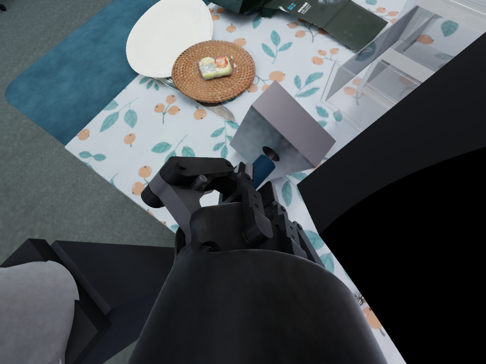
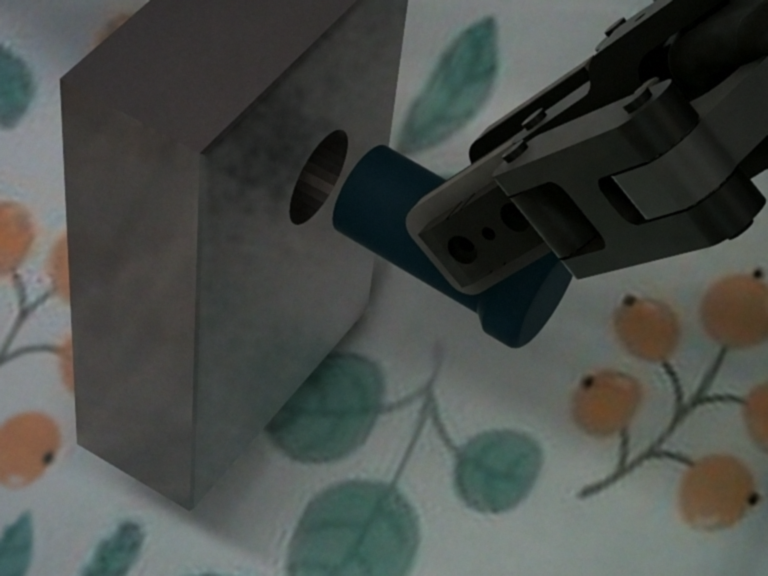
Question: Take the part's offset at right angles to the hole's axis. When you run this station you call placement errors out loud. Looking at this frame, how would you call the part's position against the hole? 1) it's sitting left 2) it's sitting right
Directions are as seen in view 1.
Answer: 2
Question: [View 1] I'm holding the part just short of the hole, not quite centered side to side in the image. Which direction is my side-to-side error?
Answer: Rightward.
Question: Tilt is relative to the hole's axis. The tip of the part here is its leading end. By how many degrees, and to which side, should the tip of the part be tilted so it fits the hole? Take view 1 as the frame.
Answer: 2.4° to the left
